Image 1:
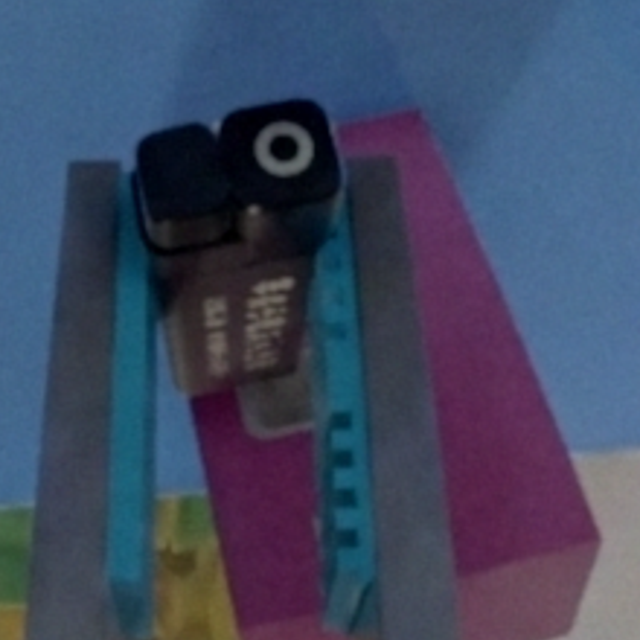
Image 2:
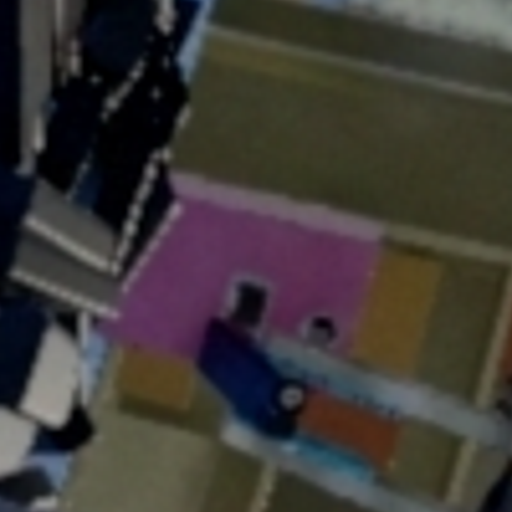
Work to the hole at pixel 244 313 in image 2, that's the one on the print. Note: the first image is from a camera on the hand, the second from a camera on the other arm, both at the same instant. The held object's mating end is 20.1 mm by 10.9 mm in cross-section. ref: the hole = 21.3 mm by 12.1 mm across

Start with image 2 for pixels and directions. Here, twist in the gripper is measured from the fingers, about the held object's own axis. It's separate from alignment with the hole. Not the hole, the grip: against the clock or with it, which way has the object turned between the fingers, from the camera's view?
against
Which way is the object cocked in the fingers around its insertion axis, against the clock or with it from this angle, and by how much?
Against the clock, 10°
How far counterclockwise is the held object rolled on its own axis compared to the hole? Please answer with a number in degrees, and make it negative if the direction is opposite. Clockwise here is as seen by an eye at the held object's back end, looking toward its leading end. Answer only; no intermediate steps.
-1
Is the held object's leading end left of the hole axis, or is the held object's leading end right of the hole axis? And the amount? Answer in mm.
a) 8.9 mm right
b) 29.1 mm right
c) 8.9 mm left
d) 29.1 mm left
c
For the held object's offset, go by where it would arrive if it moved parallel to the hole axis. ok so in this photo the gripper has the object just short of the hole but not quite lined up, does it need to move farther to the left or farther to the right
farther to the right
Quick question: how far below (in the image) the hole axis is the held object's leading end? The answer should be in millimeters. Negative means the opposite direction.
+10.0
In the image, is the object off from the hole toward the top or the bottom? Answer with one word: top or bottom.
bottom
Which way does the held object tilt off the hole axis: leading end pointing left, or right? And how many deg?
left, 22 degrees
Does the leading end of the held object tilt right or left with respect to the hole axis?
left
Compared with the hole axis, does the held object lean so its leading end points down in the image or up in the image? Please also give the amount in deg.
up, 3 degrees
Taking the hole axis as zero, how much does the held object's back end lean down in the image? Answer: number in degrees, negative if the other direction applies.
+3
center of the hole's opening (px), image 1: (318, 385)
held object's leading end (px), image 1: (232, 354)
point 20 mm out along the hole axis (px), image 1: (309, 308)
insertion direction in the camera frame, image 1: [0.18, 0.59, 0.79]
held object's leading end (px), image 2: (215, 345)
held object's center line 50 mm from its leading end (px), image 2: (259, 386)
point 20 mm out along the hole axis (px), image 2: (238, 325)
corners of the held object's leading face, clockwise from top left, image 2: (209, 313), (239, 319), (222, 376), (192, 370)
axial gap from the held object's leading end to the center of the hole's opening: 4.8 mm
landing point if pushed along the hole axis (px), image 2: (217, 342)
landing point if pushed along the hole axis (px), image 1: (236, 371)
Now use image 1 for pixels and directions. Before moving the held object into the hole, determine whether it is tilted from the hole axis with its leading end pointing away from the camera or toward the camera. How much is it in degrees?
away, 22 degrees
